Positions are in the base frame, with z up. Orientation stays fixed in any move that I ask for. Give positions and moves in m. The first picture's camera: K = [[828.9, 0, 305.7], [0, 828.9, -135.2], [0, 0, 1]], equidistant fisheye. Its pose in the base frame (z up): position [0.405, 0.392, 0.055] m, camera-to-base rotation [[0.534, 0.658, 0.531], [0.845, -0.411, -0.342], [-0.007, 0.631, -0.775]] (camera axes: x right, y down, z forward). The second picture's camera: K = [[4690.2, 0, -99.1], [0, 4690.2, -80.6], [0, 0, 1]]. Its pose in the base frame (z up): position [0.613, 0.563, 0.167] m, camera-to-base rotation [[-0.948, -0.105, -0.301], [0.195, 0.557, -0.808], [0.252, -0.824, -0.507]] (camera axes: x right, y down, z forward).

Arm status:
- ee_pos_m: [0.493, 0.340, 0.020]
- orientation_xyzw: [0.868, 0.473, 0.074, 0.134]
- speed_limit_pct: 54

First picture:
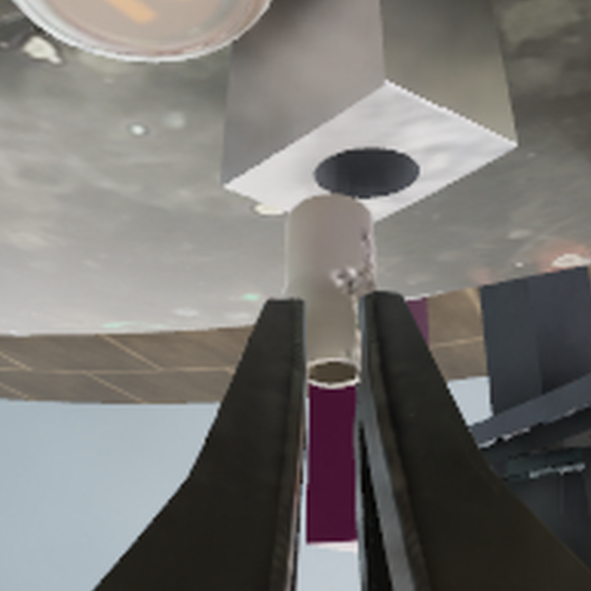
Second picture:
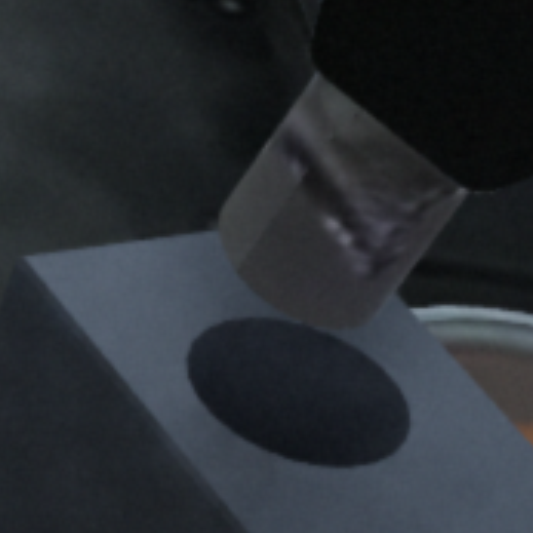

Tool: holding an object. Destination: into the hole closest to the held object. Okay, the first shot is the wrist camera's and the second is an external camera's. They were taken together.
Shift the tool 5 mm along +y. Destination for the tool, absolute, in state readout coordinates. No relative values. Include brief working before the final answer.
Now at [0.493, 0.340, 0.020]
Move by [0.000, 0.005, 0.000]
x: 0.493 + 0.000 = 0.493
y: 0.340 + 0.005 = 0.345
z: 0.020 + 0.000 = 0.020
=> [0.493, 0.345, 0.020]
